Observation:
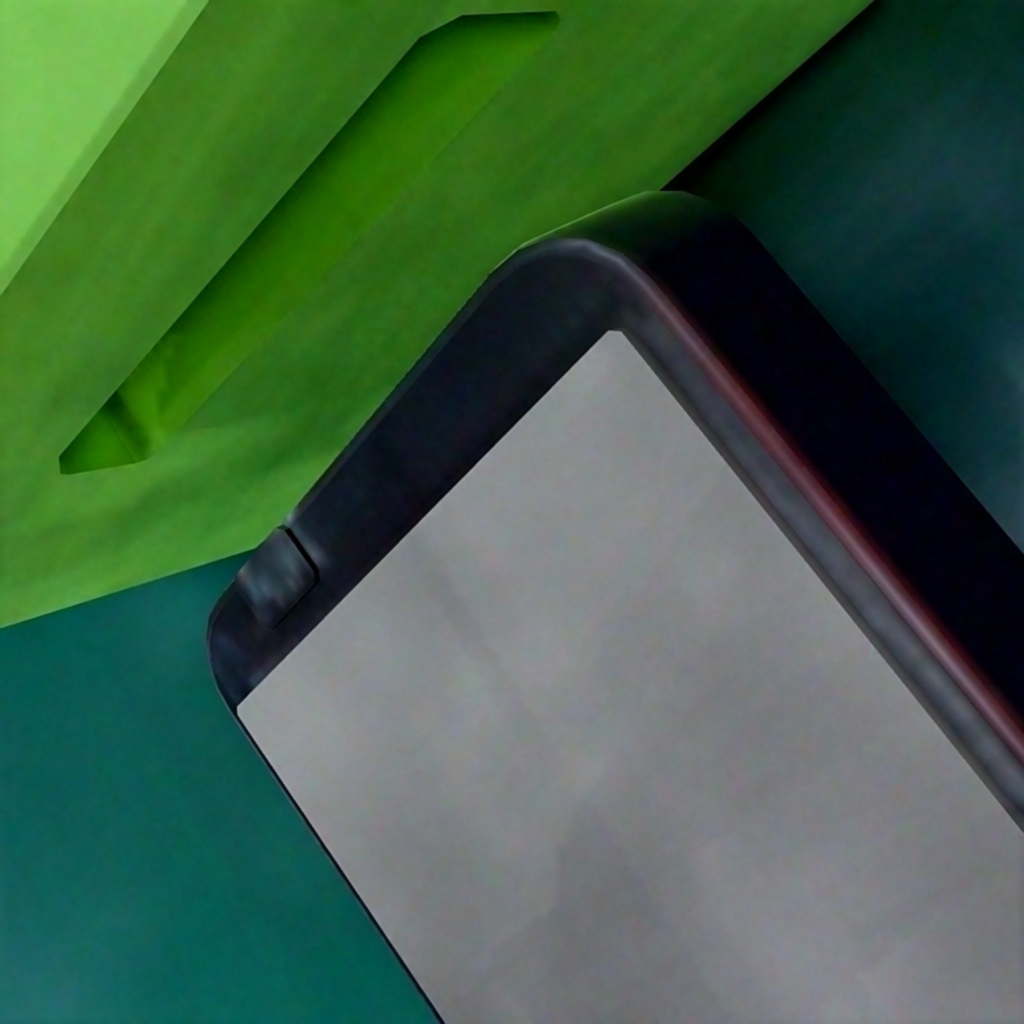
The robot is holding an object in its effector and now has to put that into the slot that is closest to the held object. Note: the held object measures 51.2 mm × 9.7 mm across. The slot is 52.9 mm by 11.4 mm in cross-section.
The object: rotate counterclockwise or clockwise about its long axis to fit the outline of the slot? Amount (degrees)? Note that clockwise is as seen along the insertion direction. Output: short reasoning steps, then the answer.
Across its leading end, its midline runs from (229, 606) to (603, 170)
Matched to the slot, that would run from (200, 618) to (625, 175)
So it's rolled about 8° counterclockwise
=> Clockwise, 8°
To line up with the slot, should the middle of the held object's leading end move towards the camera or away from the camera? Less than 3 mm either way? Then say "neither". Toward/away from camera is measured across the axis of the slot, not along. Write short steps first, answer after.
Leading end at (377, 434), slot at (275, 273)
Gap along the axis ≈ 16.0 mm
Pushed straight in, it lands at (251, 240)
Its miss has a component of 39.6 px towards the camera
Scale that way ≈ 6.7 px/mm
Offset = 39.6 / 6.7 = 5.9 mm
=> Away
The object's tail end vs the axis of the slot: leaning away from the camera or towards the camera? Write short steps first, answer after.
If it were straight, the object would be seen about 75° from end-on
It's seen about 73° from end-on
Its tail end leans 75 - 73 = 2° towards the camera, so its leading end points away from the camera
=> Towards
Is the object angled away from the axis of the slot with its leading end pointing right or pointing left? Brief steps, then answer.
Leading end at (377, 434)
30 mm back along its center line: (658, 815)
If it were straight, that would be at (633, 828)
The difference has a component of 27.9 px right
At about 16.19 px/mm, that's 27.9 / 16.19 = 1.7 mm
Its tail end leans asin(1.7 / 30) = 3° that way, so its leading end points left
=> Left
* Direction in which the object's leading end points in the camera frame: [-0.60, -0.79, 0.14]
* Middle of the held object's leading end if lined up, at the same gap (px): (390, 450)
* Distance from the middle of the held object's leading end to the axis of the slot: 5.9 mm
